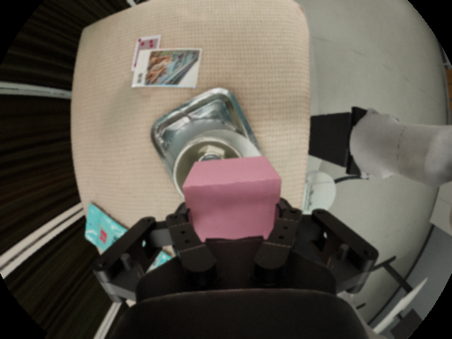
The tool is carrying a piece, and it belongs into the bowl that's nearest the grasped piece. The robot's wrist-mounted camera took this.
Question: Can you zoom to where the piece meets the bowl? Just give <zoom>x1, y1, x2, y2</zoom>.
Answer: <zoom>120, 80, 290, 250</zoom>
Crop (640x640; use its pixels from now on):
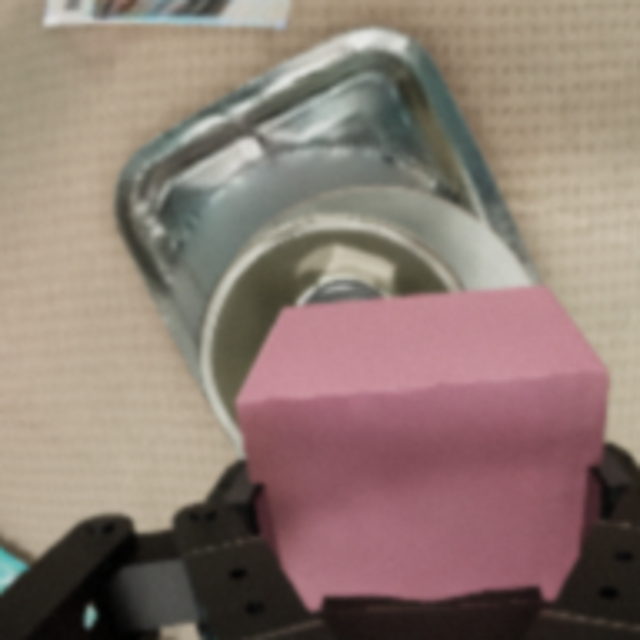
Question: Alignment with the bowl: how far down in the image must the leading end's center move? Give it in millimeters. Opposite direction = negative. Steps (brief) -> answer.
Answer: Leading end at (421, 413), bowl at (337, 360)
Gap along the axis ≈ 118.5 mm
Pushed straight in, it lands at (411, 324)
Its miss has a component of 35.4 px up in the image
Scale that way ≈ 2.1 px/mm
Offset = 35.4 / 2.1 = 16.9 mm
Final answer: 16.9
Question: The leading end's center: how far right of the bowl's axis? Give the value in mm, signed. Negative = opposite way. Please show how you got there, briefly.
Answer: Leading end at (421, 413), bowl at (337, 360)
Gap along the axis ≈ 118.5 mm
Pushed straight in, it lands at (411, 324)
Its miss has a component of 74.5 px right
Scale that way ≈ 2.16 px/mm
Offset = 74.5 / 2.16 = 34.5 mm
Final answer: 34.5
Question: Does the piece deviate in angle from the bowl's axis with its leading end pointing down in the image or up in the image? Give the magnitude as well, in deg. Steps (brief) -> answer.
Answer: Leading end at (421, 413)
50 mm back along its center line: (427, 521)
If it were straight, that would be at (429, 493)
The difference has a component of 28.6 px down in the image
At about 4.09 px/mm, that's 28.6 / 4.09 = 7.0 mm
Its rear end leans asin(7.0 / 50) = 8° that way, so its leading end points up in the image
Final answer: 8° up
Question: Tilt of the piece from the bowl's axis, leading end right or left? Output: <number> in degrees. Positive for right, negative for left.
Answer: 0
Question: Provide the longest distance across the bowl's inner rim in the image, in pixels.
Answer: 261
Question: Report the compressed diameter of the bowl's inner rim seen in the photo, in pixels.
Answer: 250
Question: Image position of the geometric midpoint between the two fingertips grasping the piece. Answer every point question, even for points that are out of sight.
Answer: (426, 472)
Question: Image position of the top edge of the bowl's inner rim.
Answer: (335, 226)
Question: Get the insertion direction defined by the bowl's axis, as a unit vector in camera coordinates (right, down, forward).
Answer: [-0.01, -0.23, 0.97]
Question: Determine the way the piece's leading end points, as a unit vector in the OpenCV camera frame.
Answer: [0.00, -0.36, 0.93]
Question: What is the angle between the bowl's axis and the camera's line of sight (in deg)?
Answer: 16
